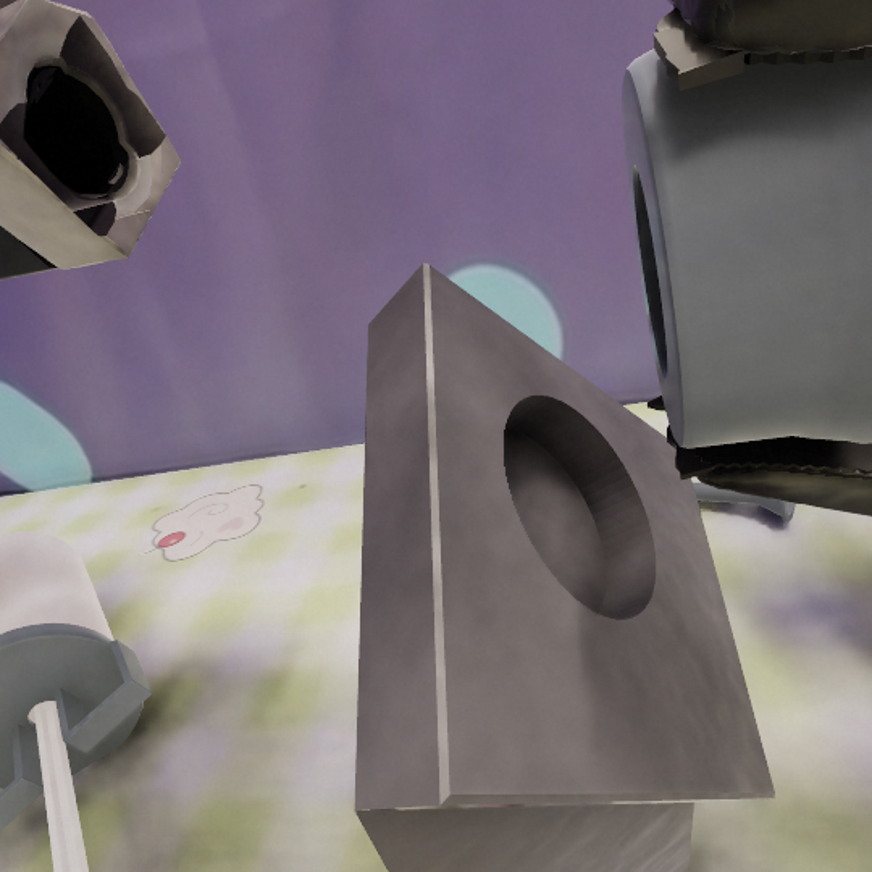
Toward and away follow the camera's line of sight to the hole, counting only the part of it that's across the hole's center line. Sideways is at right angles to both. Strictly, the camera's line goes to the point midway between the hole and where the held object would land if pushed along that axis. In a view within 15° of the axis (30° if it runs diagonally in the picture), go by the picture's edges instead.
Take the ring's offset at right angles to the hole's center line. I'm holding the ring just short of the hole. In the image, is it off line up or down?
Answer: up
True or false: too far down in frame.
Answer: False
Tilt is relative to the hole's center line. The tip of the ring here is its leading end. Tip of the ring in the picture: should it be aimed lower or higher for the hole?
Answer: lower
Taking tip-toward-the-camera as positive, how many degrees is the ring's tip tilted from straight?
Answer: 20.0 degrees
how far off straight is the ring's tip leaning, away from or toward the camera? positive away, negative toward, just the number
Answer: -20.0°
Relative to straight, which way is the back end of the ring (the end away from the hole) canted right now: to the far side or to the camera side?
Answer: Far side
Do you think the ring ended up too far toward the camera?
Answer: Yes
